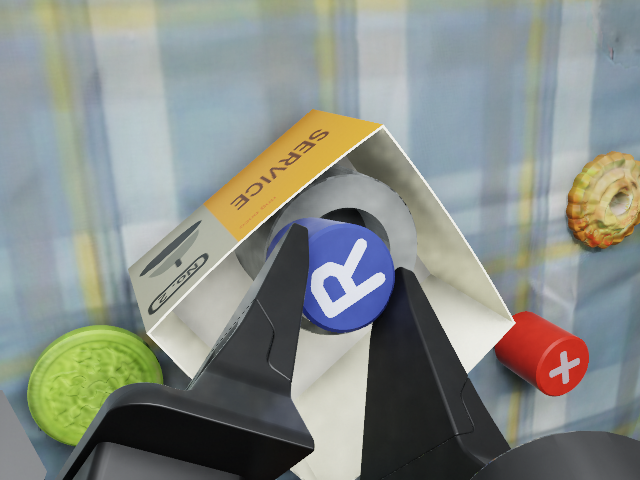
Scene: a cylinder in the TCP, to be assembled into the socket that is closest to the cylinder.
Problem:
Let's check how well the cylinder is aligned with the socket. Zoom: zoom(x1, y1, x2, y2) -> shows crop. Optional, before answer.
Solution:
zoom(150, 130, 500, 480)
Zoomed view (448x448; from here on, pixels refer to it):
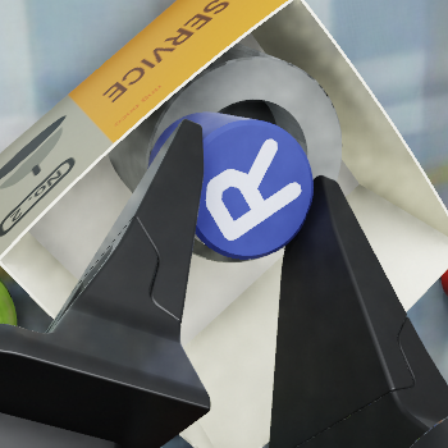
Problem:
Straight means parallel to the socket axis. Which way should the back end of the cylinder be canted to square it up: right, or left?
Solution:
It should be canted right.
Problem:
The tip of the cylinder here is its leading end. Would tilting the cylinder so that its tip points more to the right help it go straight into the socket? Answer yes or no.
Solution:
no
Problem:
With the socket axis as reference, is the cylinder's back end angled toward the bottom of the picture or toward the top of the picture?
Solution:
up
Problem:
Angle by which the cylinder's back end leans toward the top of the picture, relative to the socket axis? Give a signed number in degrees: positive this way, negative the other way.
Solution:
10
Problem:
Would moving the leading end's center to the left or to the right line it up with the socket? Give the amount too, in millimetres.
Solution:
13.5 mm right
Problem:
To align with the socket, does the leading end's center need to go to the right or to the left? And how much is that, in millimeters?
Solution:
13.5 mm right
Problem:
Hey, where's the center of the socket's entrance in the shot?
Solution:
(249, 163)
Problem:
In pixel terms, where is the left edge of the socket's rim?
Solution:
(186, 171)
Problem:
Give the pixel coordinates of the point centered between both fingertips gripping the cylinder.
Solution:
(243, 162)
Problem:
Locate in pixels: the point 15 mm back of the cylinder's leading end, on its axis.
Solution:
(226, 181)
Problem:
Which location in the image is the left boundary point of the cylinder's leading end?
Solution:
(145, 179)
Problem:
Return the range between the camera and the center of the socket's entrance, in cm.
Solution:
19.5 cm
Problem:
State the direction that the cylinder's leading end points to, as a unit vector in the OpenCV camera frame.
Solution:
[-0.32, -0.10, 0.94]
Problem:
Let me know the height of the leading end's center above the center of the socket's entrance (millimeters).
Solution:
5.6
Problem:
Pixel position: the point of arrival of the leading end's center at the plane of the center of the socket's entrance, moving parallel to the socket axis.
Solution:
(197, 165)
